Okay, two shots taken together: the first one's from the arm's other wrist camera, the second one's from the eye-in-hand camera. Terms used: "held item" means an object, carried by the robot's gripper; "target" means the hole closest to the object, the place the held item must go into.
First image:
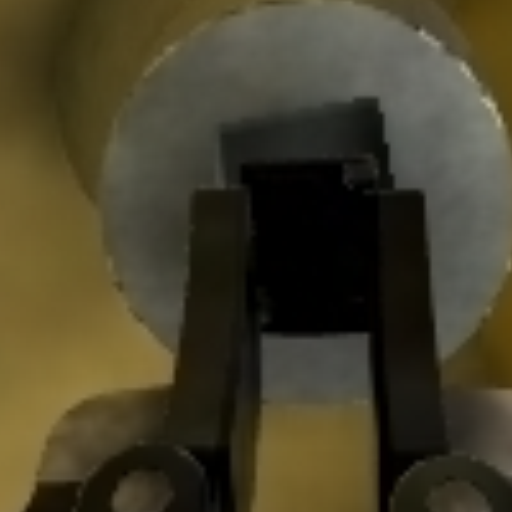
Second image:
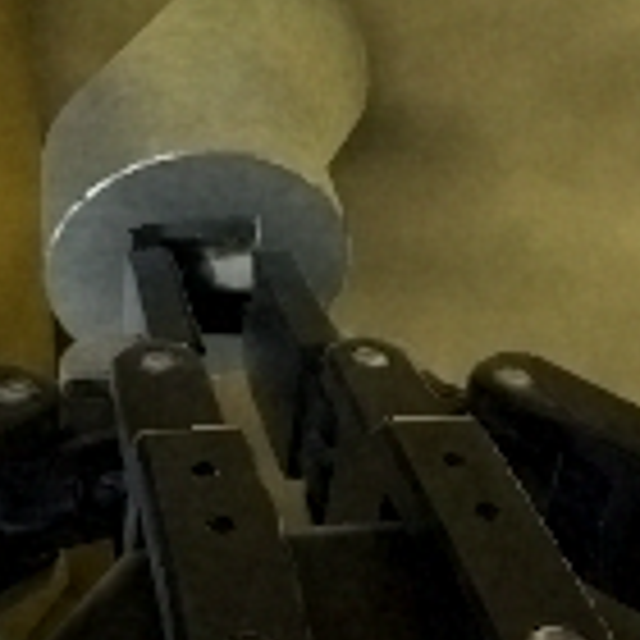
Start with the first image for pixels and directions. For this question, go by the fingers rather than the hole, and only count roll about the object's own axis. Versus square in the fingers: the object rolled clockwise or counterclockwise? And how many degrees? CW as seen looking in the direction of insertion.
Clockwise, 1 degree
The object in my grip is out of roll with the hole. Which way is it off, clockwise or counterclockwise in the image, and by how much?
Clockwise, by 9°.
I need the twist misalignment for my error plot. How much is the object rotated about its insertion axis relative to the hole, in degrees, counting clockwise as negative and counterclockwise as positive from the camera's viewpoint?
-9°
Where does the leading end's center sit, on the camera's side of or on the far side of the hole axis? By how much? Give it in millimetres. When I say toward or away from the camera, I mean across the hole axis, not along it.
Far side, 1.9 mm
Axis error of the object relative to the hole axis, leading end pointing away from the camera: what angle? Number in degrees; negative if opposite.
-4
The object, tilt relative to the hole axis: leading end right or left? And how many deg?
Left, 2 degrees
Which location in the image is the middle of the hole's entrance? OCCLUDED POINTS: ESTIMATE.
(307, 206)
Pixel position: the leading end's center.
(306, 233)
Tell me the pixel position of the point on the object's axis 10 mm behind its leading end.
(306, 273)
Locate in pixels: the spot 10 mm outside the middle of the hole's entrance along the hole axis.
(306, 238)
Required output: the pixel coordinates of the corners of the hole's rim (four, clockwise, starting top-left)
(204, 122), (378, 95), (411, 291), (239, 317)
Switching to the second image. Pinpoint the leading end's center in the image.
(204, 285)
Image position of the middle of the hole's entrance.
(199, 276)
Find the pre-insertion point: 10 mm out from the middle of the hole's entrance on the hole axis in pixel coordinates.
(206, 317)
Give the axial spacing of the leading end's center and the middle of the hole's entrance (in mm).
4.1 mm
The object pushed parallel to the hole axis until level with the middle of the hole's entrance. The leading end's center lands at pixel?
(201, 268)
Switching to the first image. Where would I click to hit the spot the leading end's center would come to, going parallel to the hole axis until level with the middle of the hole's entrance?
(307, 221)
